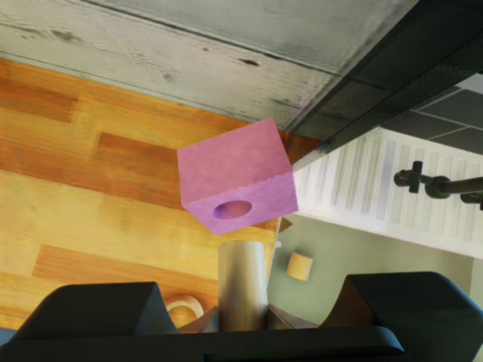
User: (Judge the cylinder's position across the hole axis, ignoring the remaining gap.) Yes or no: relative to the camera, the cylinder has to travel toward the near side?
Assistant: No

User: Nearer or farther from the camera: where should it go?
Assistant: farther

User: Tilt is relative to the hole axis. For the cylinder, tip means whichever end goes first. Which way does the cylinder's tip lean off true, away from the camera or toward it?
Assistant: Toward

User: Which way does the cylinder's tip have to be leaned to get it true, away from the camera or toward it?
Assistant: Away

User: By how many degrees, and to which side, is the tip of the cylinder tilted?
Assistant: 10° to the right

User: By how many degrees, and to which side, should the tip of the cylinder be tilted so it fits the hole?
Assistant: 10° to the left

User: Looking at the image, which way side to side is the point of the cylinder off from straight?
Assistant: Right
